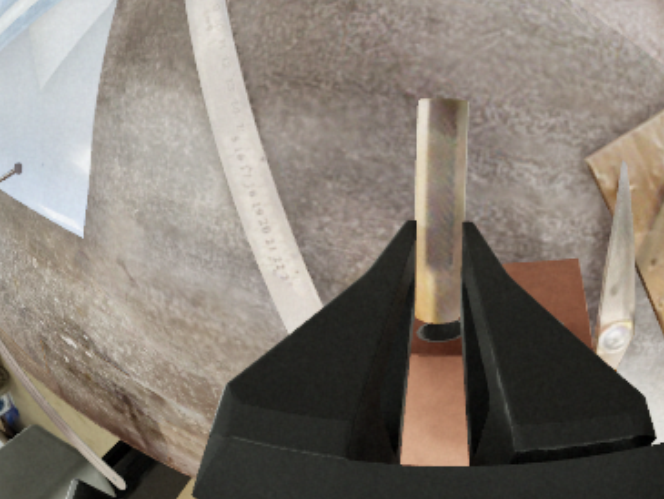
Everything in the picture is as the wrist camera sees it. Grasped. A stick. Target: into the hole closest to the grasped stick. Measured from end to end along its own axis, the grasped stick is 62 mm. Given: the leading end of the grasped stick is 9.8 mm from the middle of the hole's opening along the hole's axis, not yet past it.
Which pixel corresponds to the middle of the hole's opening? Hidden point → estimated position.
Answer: (442, 330)
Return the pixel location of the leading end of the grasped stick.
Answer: (437, 314)
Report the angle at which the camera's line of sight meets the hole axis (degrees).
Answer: 63
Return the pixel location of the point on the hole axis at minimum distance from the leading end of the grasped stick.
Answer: (438, 303)
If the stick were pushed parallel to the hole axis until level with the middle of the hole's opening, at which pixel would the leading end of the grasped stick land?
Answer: (441, 342)
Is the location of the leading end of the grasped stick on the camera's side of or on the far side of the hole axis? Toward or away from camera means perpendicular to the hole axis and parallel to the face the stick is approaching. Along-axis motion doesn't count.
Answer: Camera's side
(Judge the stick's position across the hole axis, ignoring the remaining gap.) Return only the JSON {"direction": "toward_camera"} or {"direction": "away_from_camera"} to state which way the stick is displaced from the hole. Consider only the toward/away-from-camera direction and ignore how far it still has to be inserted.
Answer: {"direction": "toward_camera"}
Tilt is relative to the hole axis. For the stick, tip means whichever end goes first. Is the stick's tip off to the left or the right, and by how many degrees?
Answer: The left, 8°
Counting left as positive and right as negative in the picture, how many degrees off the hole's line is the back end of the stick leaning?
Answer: -8°
